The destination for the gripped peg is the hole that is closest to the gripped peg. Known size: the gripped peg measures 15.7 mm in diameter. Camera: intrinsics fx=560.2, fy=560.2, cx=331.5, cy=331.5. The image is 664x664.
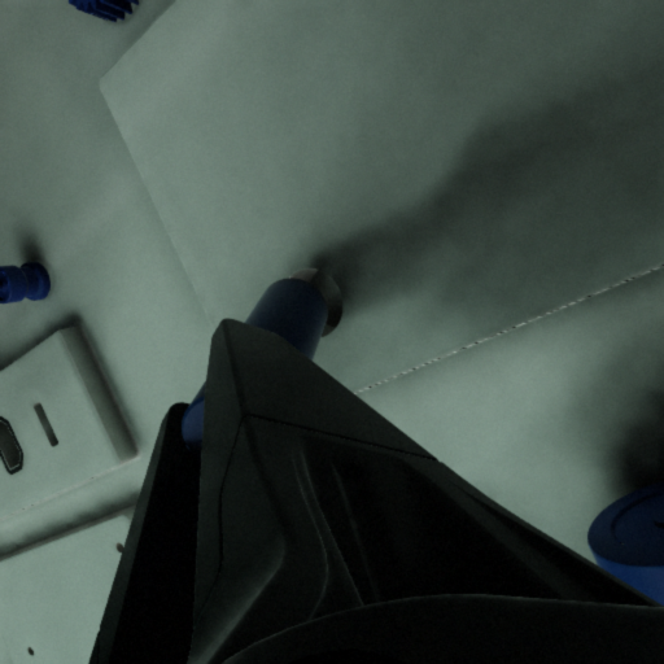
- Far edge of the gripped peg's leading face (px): (264, 321)
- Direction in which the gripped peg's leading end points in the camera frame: [0.14, -0.43, 0.89]
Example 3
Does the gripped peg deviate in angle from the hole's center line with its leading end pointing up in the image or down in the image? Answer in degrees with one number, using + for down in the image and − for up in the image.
-19
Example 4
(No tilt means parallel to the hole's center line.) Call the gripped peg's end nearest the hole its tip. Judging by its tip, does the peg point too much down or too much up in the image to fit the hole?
up
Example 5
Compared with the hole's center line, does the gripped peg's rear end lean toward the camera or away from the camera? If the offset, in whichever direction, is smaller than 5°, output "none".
Toward
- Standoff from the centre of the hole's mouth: 8 mm
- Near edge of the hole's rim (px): (340, 294)
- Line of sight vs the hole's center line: 30°
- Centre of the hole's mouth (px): (311, 303)
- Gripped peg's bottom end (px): (294, 309)
